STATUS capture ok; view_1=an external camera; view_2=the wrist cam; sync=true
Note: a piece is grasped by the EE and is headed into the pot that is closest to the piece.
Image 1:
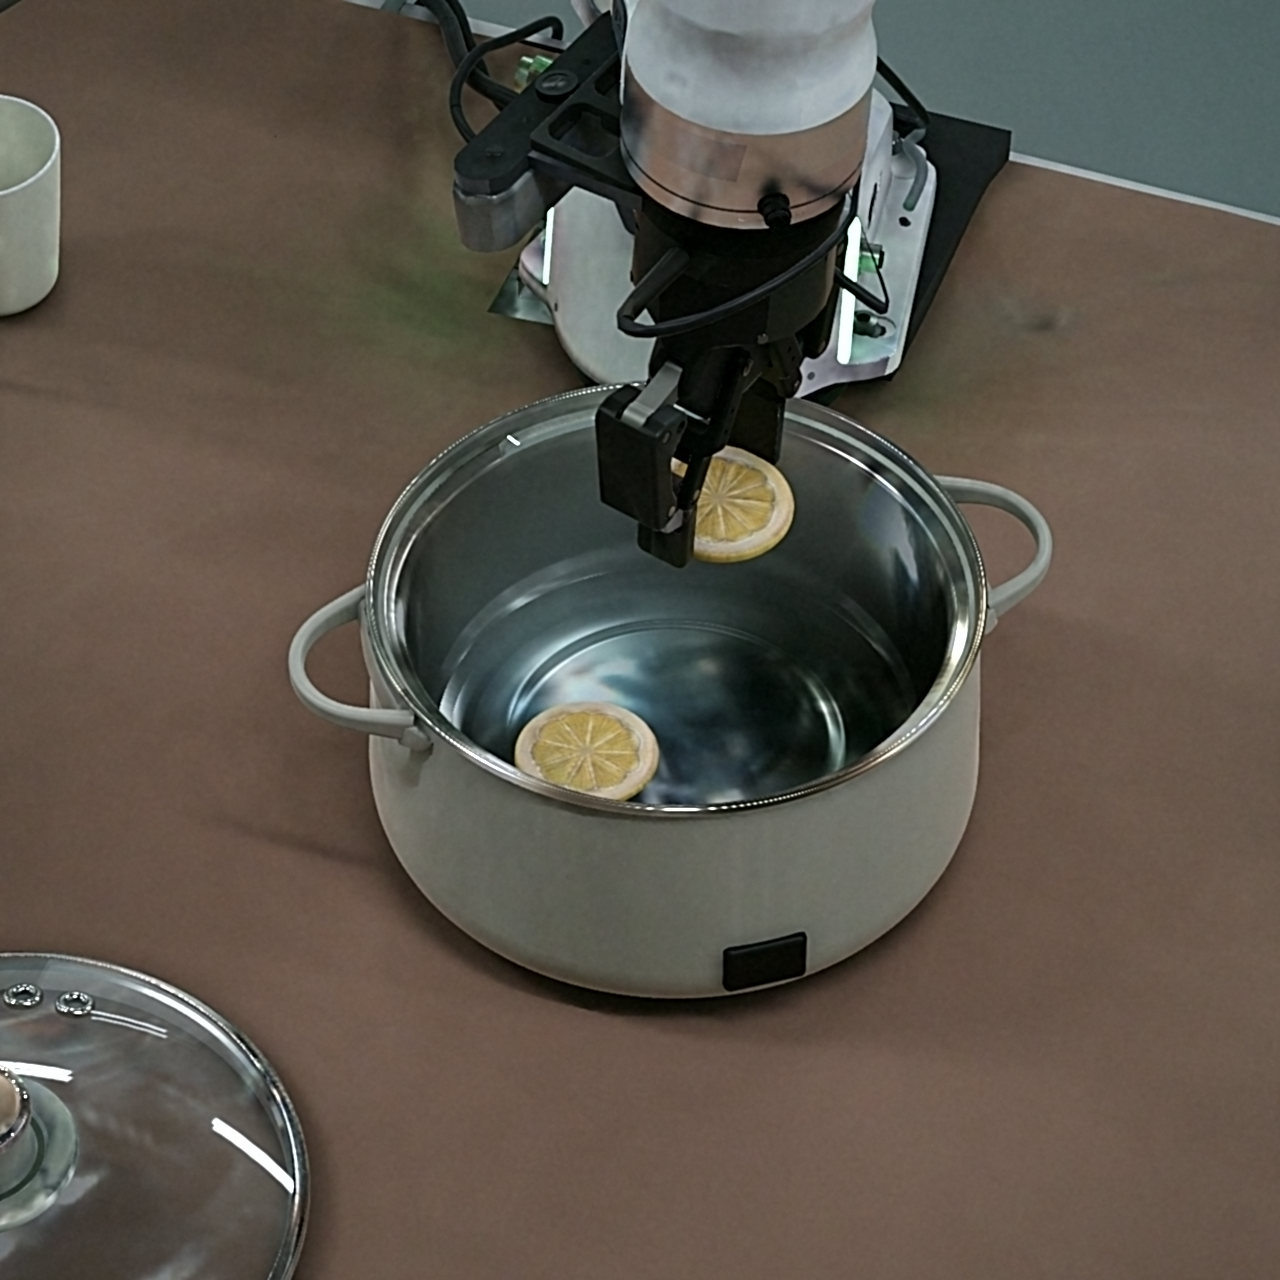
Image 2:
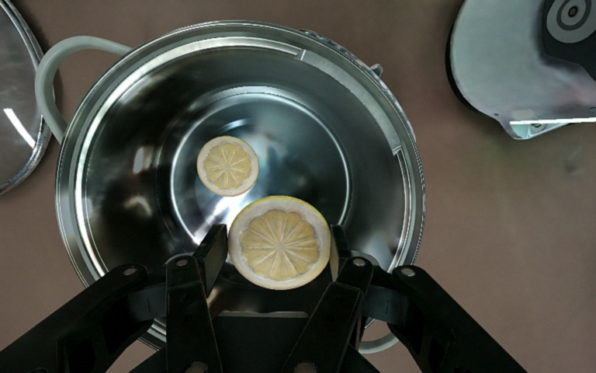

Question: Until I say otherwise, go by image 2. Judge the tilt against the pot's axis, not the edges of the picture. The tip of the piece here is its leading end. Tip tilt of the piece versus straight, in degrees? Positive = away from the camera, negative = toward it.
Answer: -5°
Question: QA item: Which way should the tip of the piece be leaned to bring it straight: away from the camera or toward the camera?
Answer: The tip should be leaned 5° away from the camera.
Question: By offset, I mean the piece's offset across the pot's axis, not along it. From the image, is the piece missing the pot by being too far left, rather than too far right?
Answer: No
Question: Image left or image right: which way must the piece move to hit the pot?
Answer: Image left
